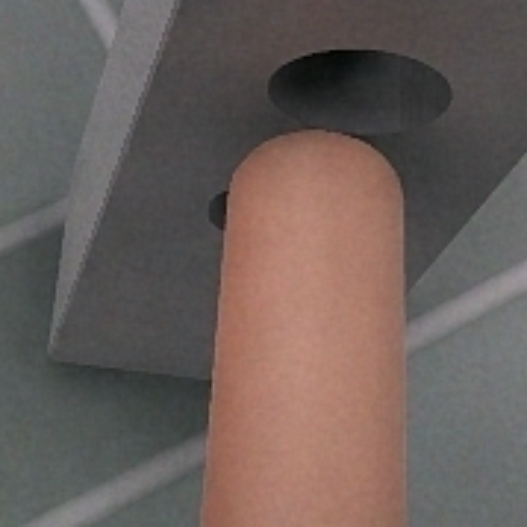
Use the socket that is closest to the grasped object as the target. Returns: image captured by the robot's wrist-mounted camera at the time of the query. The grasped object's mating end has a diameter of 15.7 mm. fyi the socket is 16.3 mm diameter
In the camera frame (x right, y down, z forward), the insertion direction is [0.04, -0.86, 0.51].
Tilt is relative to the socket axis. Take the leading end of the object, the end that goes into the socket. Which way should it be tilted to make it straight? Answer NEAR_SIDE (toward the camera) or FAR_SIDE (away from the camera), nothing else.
NEAR_SIDE

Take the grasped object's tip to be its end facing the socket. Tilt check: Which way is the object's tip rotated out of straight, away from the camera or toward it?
The tip is rotated 17° away from the camera.

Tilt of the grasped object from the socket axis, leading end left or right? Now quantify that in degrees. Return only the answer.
Left, 1°

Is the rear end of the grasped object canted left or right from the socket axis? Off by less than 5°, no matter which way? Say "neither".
neither

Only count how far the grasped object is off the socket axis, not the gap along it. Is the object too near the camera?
No
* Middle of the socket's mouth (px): (359, 93)
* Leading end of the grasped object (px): (317, 171)
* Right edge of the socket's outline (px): (452, 98)
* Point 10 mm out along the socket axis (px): (355, 197)
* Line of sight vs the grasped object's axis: 48°
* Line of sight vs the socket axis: 63°
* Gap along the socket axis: 0.0041 m
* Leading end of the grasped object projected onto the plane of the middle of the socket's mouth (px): (319, 130)
